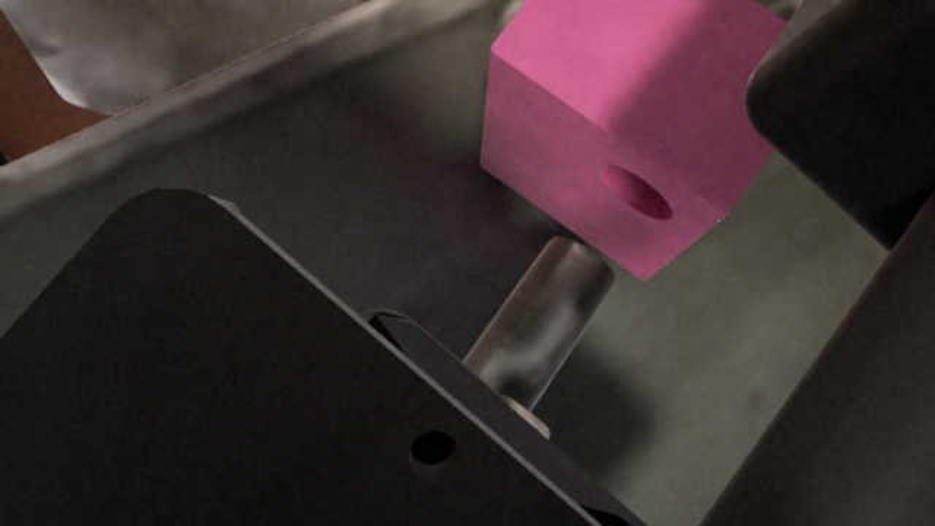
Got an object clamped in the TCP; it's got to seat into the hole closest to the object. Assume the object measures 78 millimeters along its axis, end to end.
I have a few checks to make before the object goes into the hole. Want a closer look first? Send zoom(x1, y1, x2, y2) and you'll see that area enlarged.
zoom(370, 0, 760, 390)
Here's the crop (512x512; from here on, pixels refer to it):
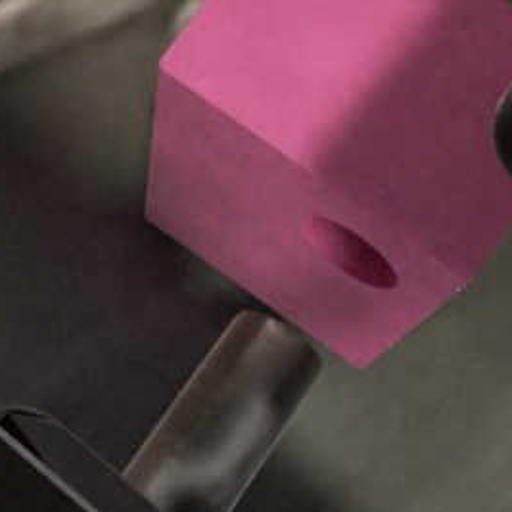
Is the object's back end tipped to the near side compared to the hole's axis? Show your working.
If it were straight, the object would be seen about 77° from end-on
It's seen about 67° from end-on
Its back end leans 77 - 67 = 10° to the near side, so its leading end points to the far side
=> yes
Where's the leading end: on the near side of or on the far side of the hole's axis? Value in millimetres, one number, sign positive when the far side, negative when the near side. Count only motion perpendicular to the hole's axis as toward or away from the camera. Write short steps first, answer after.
Leading end at (279, 342), hole at (347, 251)
Gap along the axis ≈ 18.0 mm
Pushed straight in, it lands at (346, 250)
Its miss has a component of 0.7 px to the near side
Scale that way ≈ 2.03 px/mm
Offset = 0.7 / 2.03 = 0.3 mm
=> -0.3
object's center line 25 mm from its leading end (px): (188, 472)
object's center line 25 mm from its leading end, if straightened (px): (184, 475)
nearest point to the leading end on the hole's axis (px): (280, 343)
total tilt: 10°
